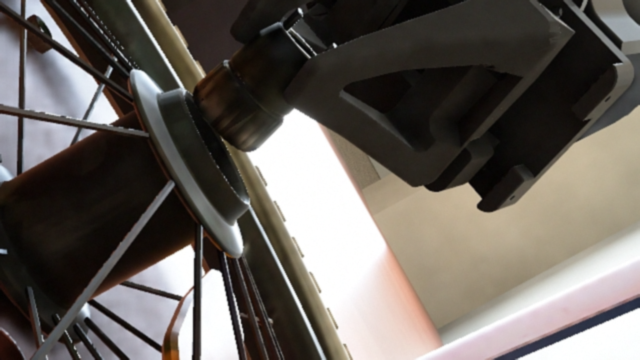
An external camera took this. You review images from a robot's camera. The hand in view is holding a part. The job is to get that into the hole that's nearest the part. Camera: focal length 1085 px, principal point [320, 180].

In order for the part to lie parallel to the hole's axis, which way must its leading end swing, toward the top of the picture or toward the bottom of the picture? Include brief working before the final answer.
Leading end at [220, 123]
30 mm back along its center line: [299, 47]
If it were straight, that would be at [317, 69]
The difference has a component of 27.2 px toward the top of the picture
At about 3.77 px/mm, that's 27.2 / 3.77 = 7.2 mm
Its tail end leans asin(7.2 / 30) = 14° that way, so its leading end points toward the bottom of the picture
So: Up
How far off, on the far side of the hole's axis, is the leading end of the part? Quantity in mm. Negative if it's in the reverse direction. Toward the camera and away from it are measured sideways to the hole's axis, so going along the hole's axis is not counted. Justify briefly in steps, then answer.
Leading end at [220, 123], hole at [216, 147]
Gap along the axis ≈ 4.8 mm
Pushed straight in, it lands at [204, 132]
Its miss has a component of 2.9 px nearer to the camera
Scale that way ≈ 0.49 px/mm
Offset = 2.9 / 0.49 = 5.9 mm
So: -5.9
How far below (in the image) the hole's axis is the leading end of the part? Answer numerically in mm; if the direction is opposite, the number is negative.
-5.2
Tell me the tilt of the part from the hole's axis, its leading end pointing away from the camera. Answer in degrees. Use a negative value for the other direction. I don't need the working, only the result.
+8
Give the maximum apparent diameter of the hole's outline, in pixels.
124 px
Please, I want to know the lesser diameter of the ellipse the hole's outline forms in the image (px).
17 px
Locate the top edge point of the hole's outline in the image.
[185, 92]
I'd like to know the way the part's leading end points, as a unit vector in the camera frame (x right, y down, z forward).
[-0.72, 0.66, 0.21]
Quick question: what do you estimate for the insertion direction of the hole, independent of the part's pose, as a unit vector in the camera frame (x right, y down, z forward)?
[-0.87, 0.48, 0.07]
